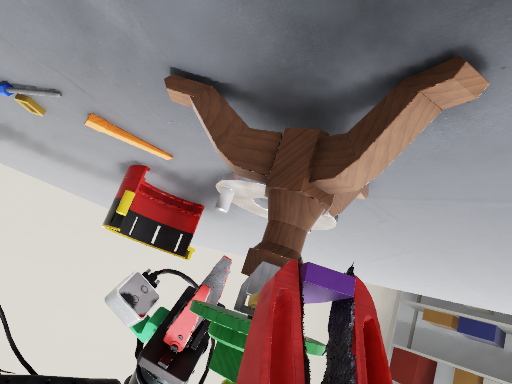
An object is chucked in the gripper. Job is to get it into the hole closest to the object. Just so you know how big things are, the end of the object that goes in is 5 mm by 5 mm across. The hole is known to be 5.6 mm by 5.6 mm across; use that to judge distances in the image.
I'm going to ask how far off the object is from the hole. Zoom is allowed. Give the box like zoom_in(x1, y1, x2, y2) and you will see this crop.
zoom_in(200, 250, 300, 350)
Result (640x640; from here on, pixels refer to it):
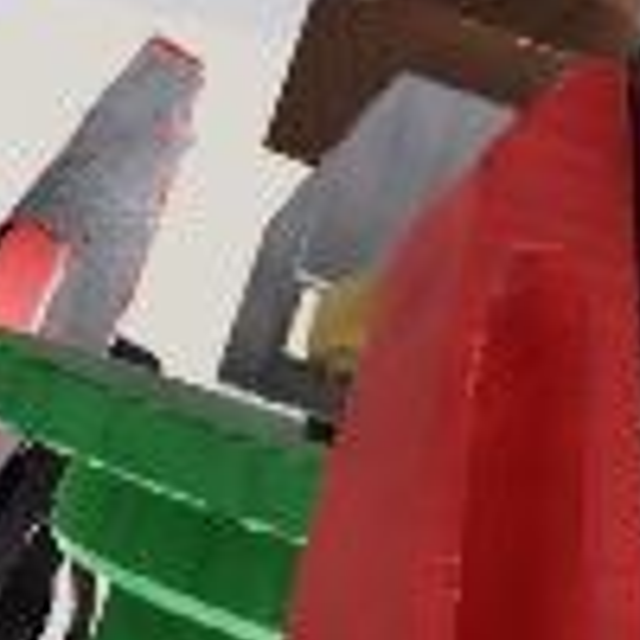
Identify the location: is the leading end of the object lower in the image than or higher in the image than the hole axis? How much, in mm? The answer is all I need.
0 mm
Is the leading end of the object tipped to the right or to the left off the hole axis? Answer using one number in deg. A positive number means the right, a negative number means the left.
-18
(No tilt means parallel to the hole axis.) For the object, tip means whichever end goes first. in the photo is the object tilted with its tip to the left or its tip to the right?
left
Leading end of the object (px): (329, 332)
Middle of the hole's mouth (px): (324, 331)
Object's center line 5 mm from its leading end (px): (351, 325)
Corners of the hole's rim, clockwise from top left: (299, 278), (374, 305), (348, 384), (273, 357)
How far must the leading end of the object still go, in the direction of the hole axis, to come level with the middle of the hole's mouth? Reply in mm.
Hard to tell from nearly end-on: probably 0 to 17 mm. A look from the side would help.
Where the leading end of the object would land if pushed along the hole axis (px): (329, 331)
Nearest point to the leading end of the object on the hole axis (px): (323, 331)
